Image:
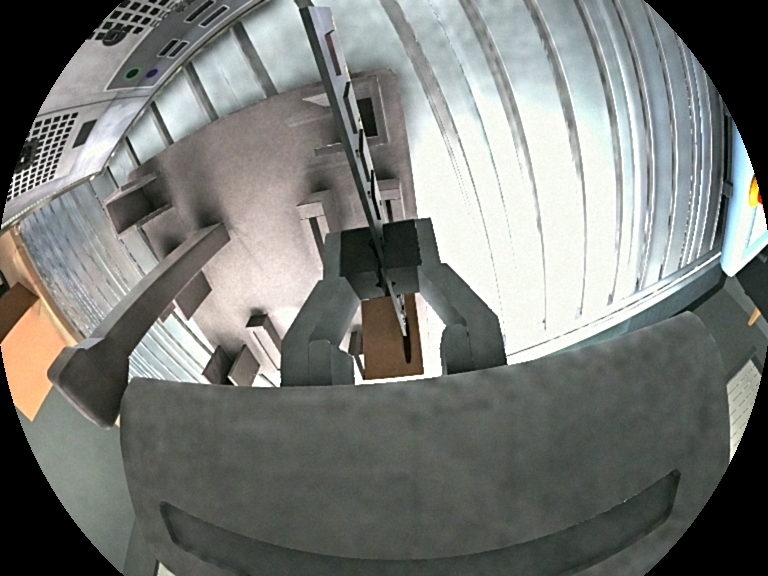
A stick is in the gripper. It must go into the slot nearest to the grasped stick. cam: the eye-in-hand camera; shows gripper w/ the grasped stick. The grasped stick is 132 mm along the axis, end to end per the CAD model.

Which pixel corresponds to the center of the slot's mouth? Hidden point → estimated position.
(405, 334)
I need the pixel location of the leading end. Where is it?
(402, 309)
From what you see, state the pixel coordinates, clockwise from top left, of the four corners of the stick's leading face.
(398, 285), (401, 284), (406, 335), (403, 335)
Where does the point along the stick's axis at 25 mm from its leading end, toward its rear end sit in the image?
(396, 286)
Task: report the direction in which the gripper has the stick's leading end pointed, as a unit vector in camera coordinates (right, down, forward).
[0.18, 0.49, 0.85]
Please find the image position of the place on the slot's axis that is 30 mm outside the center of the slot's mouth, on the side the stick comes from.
(399, 317)
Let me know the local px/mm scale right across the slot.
1.8
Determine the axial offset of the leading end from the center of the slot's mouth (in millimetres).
7
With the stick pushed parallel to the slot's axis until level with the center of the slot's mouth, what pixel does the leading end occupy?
(403, 313)
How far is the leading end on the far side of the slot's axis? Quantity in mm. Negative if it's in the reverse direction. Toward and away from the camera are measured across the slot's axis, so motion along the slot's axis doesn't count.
12
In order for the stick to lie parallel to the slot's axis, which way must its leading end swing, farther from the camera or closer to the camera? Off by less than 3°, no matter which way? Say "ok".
farther
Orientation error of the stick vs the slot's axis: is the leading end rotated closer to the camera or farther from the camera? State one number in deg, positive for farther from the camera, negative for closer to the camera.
-5
